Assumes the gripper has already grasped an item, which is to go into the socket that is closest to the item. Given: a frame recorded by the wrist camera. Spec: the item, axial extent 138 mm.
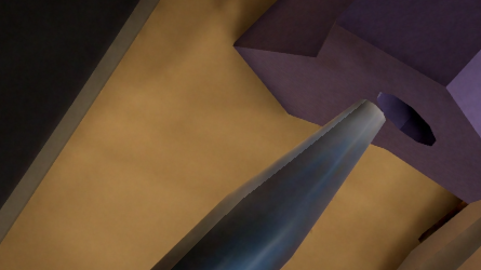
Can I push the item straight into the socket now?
Not yet. Tilt the item's back end 7° further from the camera, pivoting on its leading end. Move the item 3.6 mm to the right and 5.8 mm further from the camera. Then slide it straight in.
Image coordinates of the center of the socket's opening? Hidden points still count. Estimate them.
x=405, y=119
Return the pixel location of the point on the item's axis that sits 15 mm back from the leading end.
x=287, y=201
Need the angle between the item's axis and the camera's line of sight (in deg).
65
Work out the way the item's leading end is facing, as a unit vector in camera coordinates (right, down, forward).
[0.67, -0.67, 0.32]
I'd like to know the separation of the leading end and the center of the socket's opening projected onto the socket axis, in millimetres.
4.0
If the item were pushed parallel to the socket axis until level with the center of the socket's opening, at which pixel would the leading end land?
x=394, y=87
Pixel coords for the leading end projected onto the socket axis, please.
x=384, y=142
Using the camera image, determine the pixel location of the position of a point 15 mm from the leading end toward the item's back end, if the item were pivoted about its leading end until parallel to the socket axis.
x=285, y=203
